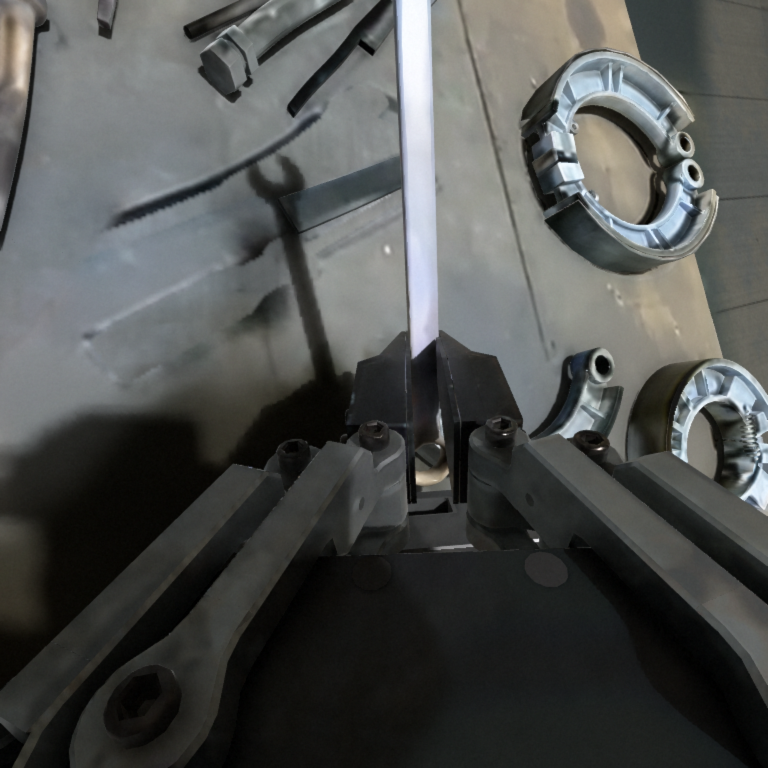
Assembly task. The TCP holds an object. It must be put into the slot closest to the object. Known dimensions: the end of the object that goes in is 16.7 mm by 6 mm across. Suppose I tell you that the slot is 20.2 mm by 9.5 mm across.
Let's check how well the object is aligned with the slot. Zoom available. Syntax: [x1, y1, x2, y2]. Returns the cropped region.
[290, 220, 620, 550]
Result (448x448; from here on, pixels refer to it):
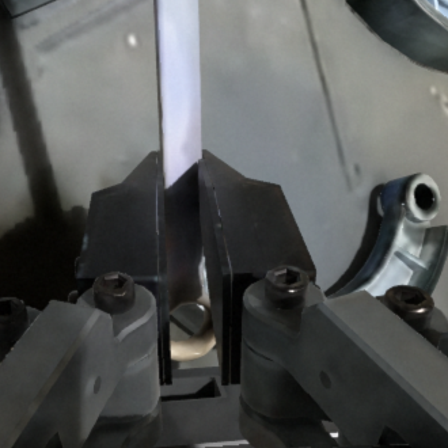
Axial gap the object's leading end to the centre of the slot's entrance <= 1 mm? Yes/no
no
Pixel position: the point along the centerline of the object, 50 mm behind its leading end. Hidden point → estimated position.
(179, 137)
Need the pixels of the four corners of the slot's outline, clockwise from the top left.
(130, 382), (214, 375), (222, 397), (133, 403)
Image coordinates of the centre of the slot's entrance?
(175, 389)
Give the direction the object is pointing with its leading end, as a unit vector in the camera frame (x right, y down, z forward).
[0.05, 0.96, 0.28]
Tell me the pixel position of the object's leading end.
(184, 355)
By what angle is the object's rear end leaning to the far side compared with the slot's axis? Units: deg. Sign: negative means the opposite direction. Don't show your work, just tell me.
-1
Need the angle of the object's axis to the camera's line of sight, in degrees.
61°
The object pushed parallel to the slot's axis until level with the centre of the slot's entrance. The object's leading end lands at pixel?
(185, 389)
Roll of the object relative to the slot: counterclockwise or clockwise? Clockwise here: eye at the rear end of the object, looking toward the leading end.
counterclockwise
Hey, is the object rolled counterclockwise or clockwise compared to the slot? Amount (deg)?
counterclockwise, 11°
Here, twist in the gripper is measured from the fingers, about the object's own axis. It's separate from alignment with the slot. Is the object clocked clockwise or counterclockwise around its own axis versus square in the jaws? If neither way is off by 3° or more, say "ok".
counterclockwise
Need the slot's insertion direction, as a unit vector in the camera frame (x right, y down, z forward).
[0.05, 0.96, 0.26]
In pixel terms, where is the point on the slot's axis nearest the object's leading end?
(173, 355)
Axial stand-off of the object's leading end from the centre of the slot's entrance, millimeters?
8.7 mm
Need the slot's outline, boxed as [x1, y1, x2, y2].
[130, 375, 222, 403]
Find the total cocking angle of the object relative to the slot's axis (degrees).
2°
